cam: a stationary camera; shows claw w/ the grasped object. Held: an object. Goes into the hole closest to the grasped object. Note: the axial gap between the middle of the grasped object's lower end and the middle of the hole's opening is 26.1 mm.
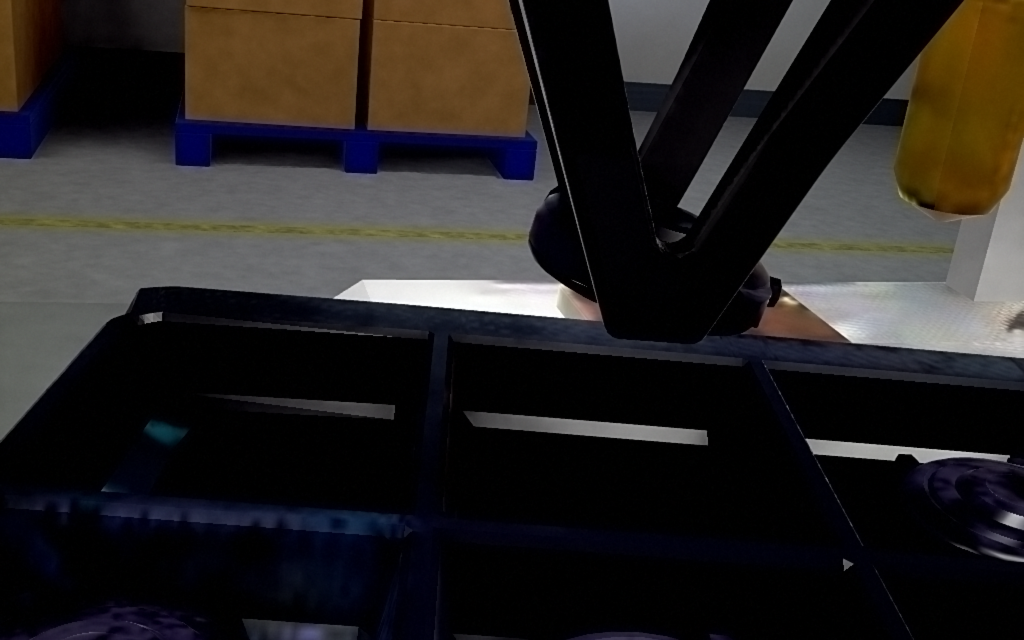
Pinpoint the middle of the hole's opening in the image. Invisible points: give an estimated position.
(617, 424)
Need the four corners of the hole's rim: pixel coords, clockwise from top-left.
(450, 333), (746, 359), (843, 547), (436, 515)
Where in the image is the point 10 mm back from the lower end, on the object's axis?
(660, 228)
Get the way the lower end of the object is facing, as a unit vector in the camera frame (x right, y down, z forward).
[-0.30, 0.89, 0.34]
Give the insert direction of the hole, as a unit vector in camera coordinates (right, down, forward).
[-0.10, 0.92, 0.37]
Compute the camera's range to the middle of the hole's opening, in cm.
20.1 cm
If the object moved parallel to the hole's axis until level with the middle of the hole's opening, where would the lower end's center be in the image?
(618, 425)
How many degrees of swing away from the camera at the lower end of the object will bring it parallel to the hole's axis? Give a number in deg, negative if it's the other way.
3
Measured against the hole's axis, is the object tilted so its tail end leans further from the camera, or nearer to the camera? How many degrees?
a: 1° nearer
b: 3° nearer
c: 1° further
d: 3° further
d
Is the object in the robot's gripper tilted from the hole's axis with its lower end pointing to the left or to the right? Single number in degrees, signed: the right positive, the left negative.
-11
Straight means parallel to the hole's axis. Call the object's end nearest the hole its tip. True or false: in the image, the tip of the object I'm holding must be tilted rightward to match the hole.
True
